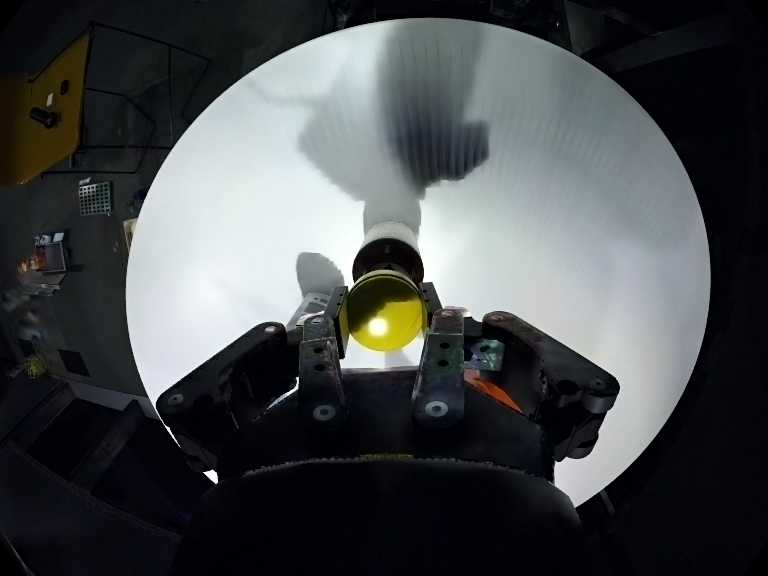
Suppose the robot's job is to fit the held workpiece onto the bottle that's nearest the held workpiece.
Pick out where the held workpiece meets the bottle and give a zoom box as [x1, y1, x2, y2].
[330, 250, 460, 380]
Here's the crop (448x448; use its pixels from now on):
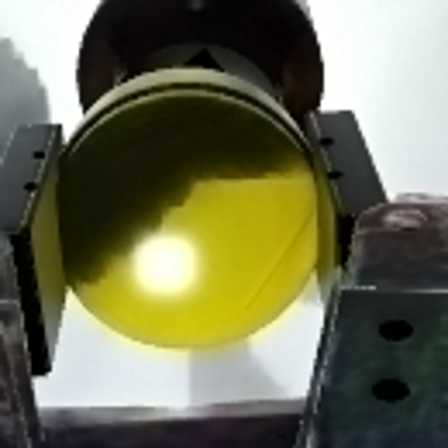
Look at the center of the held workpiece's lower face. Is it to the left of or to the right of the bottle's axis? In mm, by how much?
0.4 mm left
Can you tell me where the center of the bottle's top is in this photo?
x=195, y=127
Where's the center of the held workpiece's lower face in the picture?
x=186, y=194
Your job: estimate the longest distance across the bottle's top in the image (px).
178
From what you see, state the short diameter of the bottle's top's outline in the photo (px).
165
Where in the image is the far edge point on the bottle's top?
x=187, y=208
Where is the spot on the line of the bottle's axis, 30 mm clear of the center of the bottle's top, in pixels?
x=188, y=199
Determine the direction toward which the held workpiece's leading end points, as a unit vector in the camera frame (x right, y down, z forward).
[-0.01, -0.28, 0.96]
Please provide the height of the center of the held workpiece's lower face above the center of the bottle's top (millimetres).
28.6
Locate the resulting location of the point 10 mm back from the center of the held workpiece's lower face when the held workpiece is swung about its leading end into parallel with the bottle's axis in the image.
x=183, y=223
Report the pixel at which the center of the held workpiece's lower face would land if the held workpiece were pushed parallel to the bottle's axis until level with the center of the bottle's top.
x=193, y=127
